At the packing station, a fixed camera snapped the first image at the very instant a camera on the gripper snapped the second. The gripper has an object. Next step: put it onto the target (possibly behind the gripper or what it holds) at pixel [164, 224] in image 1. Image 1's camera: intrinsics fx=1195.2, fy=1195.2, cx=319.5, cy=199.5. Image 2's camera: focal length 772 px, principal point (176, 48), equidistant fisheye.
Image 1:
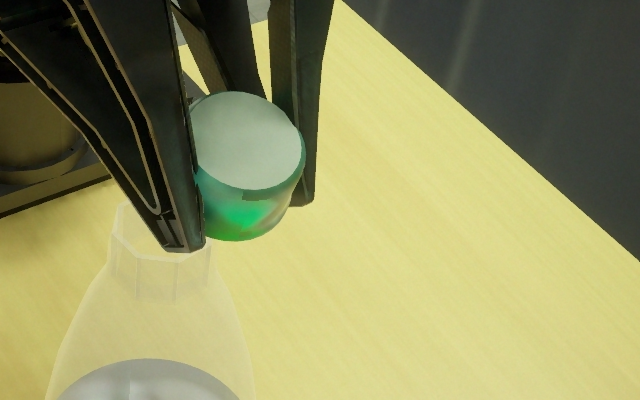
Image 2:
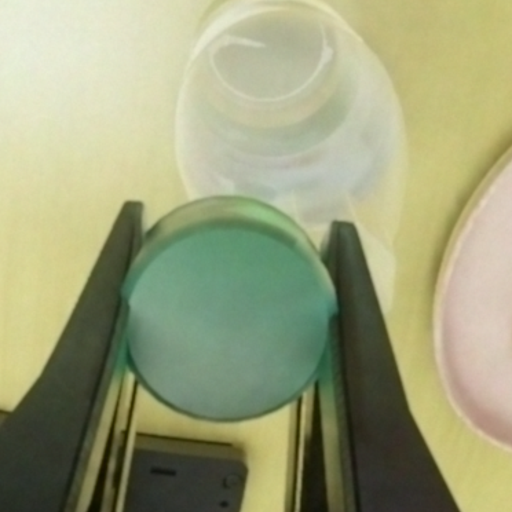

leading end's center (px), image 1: (225, 183)
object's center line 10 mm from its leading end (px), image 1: (235, 160)
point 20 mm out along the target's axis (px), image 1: (169, 162)
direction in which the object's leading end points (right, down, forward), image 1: [-0.29, 0.53, 0.80]
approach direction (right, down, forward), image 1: [-0.14, 0.71, 0.69]
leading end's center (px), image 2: (225, 294)
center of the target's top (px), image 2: (324, 286)
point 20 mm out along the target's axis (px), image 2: (339, 352)
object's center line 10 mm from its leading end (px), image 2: (226, 310)
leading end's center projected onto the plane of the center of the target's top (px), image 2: (225, 277)
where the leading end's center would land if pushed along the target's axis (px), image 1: (223, 201)

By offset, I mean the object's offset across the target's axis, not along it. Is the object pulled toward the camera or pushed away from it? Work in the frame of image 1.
pushed

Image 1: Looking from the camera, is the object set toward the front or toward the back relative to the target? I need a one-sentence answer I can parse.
It is set toward the back.

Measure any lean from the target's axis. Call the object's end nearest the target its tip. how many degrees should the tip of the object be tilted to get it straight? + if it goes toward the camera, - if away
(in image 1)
+12°

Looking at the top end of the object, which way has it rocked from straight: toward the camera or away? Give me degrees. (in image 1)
Toward the camera, 12°
